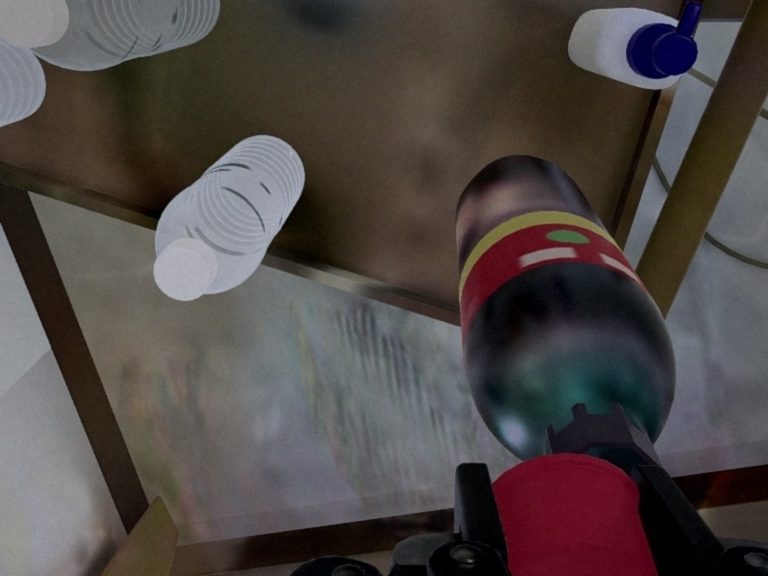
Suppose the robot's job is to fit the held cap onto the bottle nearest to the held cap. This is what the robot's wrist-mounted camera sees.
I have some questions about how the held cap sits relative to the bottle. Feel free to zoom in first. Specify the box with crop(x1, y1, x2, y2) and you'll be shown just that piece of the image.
crop(320, 136, 760, 576)
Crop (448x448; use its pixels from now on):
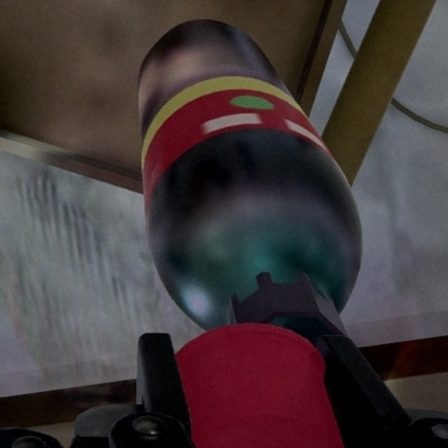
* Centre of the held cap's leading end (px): (243, 382)
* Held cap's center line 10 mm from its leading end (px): (252, 422)
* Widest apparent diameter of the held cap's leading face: 166 px
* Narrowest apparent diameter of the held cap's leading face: 115 px
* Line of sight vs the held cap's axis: 48°
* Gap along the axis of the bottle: 19.5 mm
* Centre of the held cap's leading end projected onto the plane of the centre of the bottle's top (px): (230, 327)
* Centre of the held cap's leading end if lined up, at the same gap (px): (312, 415)

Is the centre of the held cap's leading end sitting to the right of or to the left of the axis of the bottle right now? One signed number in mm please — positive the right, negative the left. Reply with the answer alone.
-11.4

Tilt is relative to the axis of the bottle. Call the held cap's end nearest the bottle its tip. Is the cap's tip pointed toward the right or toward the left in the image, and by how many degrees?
Toward the right, 2°

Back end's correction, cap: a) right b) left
a

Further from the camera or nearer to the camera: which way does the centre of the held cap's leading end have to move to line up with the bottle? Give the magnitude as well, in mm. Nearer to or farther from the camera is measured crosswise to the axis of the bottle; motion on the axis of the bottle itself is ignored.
11.9 mm further

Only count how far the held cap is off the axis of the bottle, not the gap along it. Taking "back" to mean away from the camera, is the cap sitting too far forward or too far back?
too far forward

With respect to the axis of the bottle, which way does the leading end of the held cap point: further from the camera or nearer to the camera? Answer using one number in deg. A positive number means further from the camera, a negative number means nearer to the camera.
-9

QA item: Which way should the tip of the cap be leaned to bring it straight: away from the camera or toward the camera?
The tip should be leaned 9° away from the camera.
